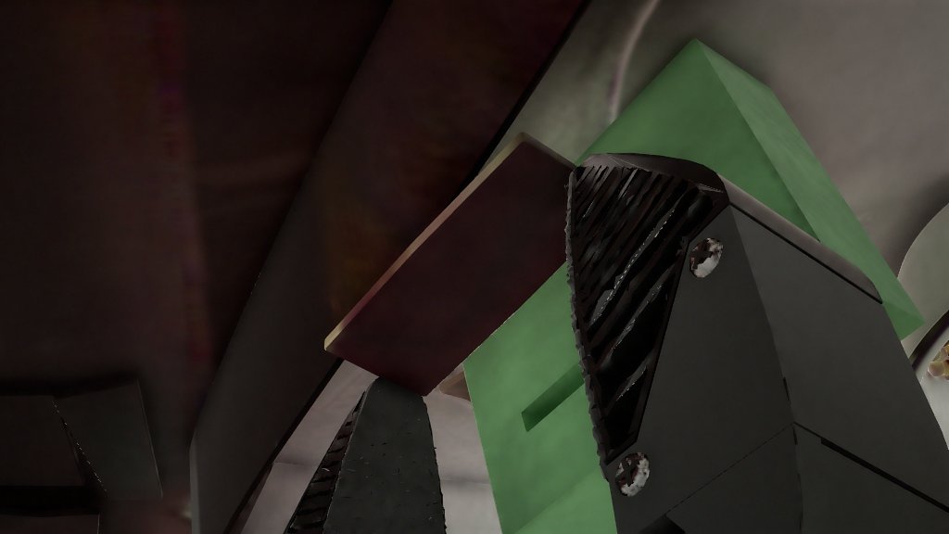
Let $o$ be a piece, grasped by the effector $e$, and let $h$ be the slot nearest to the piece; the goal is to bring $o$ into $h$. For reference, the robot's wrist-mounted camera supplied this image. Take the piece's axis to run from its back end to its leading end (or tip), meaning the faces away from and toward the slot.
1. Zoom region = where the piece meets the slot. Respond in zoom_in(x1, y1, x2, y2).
zoom_in(419, 4, 949, 534)
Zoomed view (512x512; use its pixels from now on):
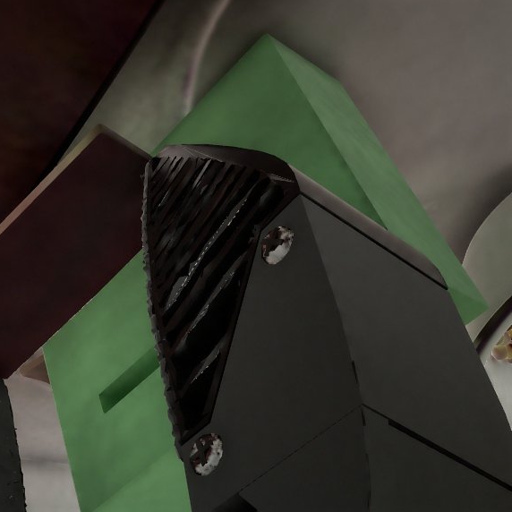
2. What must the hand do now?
Swing the piece's back end 7 deg down in the image and 8 deg toward the camera, pivoting on its leading end. Shift the piece 1 mm up in the image and 2 mm away from the camera. Then slide it straight in.
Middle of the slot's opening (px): (193, 323)
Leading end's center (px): (95, 293)
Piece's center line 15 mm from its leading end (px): (33, 259)
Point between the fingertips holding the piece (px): (67, 258)
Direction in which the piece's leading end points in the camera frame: [0.79, 0.44, 0.43]
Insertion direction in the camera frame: [0.78, 0.31, 0.55]
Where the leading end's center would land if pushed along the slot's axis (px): (197, 331)
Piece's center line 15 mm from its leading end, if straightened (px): (33, 270)
